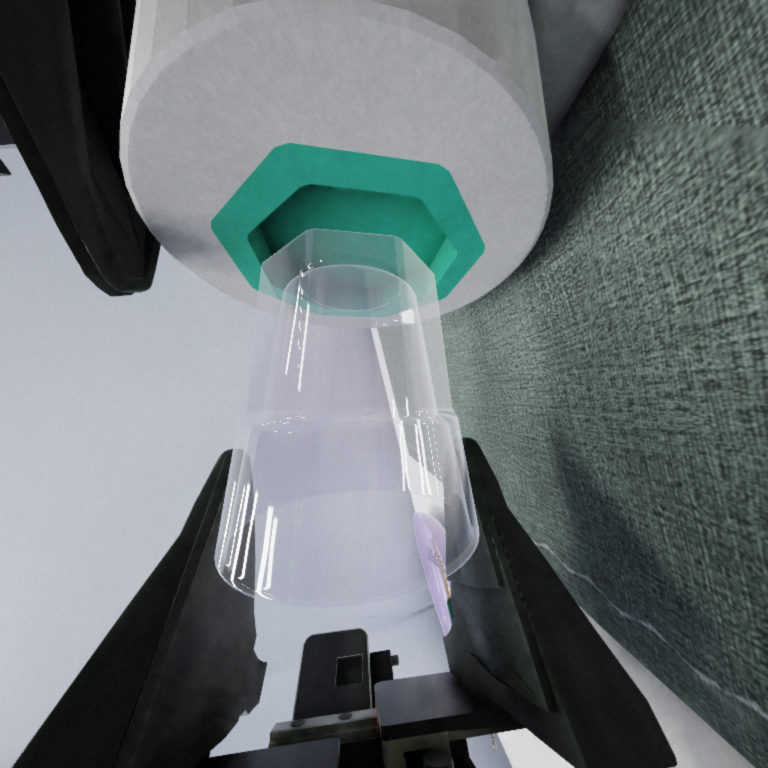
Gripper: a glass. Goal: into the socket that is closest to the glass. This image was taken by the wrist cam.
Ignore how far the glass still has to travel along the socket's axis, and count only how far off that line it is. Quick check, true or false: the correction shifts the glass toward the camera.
True

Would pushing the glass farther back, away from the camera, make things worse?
Yes

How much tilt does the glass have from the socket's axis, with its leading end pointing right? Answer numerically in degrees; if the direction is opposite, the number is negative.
-0.1

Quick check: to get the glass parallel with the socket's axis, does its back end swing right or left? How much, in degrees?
Left, 0.1°

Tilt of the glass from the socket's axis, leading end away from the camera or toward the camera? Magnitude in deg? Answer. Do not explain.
Away, 0.6°

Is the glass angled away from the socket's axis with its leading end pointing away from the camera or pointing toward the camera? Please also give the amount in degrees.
Away, 0.6°
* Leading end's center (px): (351, 287)
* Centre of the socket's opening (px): (356, 271)
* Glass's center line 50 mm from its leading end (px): (353, 410)
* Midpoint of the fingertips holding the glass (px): (355, 458)
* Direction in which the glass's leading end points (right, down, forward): [-0.03, -0.99, 0.14]
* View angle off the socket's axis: 57.9°
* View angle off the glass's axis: 60.5°
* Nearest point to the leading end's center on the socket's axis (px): (356, 276)
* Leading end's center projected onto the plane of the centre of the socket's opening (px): (351, 282)
